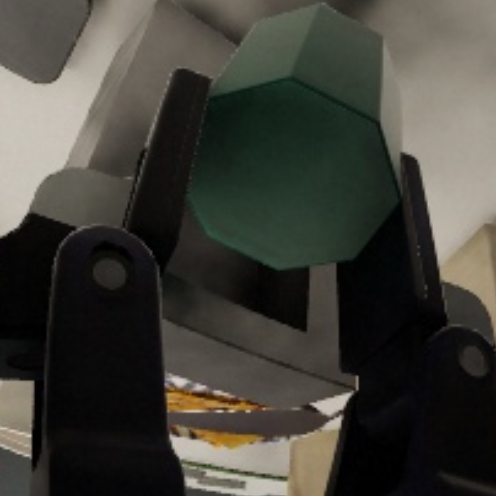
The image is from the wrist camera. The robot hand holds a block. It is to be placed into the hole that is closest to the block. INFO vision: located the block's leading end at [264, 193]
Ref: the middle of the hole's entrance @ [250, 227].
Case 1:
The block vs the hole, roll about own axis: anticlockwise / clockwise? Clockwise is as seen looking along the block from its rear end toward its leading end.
clockwise

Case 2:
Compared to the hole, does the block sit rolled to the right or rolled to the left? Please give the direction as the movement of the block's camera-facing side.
left

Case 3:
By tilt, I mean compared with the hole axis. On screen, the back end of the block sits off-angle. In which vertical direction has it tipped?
Up

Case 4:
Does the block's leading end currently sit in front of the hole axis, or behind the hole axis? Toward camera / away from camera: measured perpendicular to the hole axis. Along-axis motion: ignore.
in front

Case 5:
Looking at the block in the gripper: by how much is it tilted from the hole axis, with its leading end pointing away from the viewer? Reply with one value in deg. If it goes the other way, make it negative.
+1

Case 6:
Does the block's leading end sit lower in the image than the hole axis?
no

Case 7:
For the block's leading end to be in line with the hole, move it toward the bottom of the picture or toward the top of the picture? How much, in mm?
down, 5 mm

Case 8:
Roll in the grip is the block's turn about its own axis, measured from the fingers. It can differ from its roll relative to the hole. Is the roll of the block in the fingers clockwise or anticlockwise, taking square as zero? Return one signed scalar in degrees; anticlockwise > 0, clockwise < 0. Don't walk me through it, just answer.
-13

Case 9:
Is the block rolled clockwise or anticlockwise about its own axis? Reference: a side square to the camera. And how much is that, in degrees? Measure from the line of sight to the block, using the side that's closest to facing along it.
anticlockwise, 6°
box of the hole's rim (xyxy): [163, 125, 314, 333]
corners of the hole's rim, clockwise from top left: [199, 125], [314, 195], [306, 333], [163, 270]
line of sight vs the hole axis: 46°
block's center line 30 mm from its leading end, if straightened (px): [365, 121]
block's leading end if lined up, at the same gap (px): [286, 205]
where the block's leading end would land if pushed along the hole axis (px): [230, 217]
